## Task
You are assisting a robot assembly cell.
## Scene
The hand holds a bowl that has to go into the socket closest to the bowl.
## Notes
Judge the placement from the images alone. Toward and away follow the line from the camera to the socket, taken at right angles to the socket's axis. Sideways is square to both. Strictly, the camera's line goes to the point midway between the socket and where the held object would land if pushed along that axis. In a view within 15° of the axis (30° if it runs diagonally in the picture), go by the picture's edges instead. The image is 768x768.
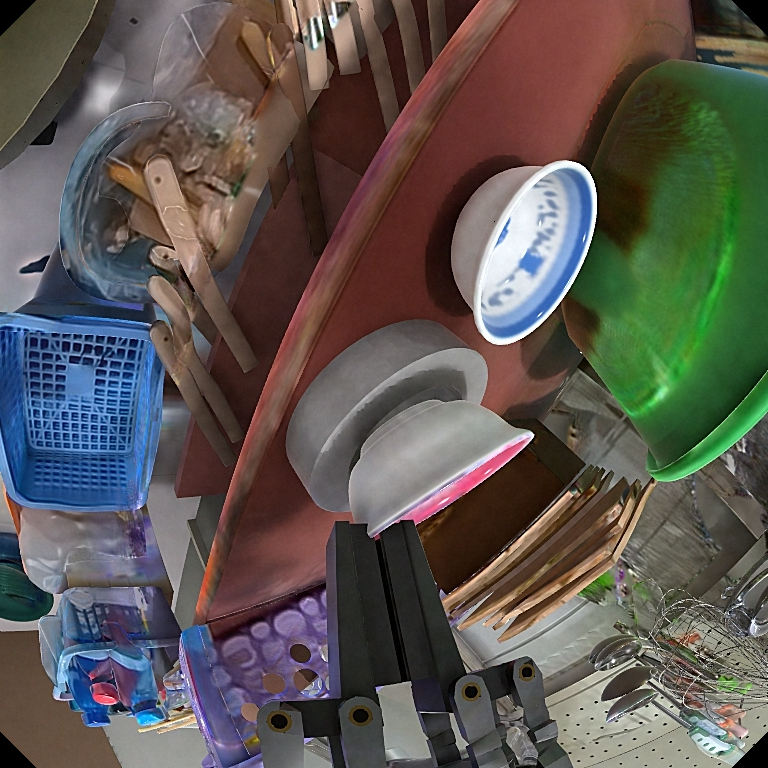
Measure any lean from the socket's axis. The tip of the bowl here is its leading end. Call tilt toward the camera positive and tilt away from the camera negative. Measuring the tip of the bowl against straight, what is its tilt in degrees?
+9°
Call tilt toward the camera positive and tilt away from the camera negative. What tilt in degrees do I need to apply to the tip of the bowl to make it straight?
-9°
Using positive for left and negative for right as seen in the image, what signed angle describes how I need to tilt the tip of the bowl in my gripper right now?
8°
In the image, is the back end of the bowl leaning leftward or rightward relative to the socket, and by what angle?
Leftward, 8°
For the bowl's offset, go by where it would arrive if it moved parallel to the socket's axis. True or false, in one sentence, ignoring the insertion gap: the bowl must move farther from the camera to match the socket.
True, it must move farther from the camera.
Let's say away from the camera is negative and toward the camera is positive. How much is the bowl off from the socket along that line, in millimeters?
+31 mm
